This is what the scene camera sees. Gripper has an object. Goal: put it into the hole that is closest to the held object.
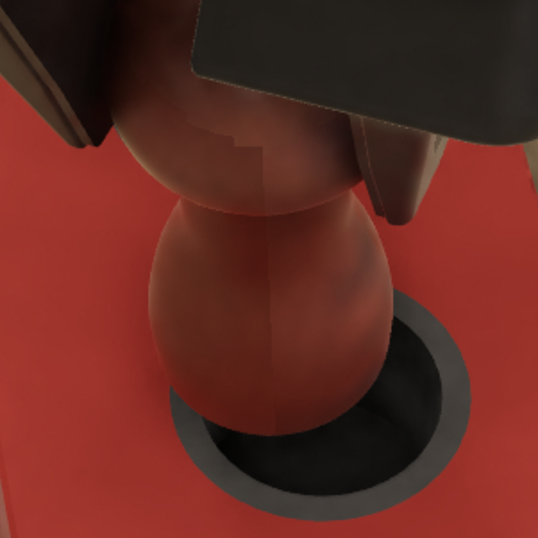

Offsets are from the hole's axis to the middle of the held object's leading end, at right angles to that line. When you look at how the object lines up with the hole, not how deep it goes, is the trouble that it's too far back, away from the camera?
Yes
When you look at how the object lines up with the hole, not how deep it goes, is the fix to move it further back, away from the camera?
No
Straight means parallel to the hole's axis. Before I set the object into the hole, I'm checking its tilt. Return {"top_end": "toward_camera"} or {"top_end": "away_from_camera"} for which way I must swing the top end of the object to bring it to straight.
{"top_end": "away_from_camera"}
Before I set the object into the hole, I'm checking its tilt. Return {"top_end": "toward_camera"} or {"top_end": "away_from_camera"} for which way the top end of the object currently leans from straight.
{"top_end": "toward_camera"}
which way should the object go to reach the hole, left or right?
right
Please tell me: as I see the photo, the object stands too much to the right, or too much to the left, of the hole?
Too much to the left
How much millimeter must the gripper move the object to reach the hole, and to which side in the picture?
5 mm to the right
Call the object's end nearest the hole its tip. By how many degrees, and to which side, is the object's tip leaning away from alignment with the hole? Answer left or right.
2 degrees, right
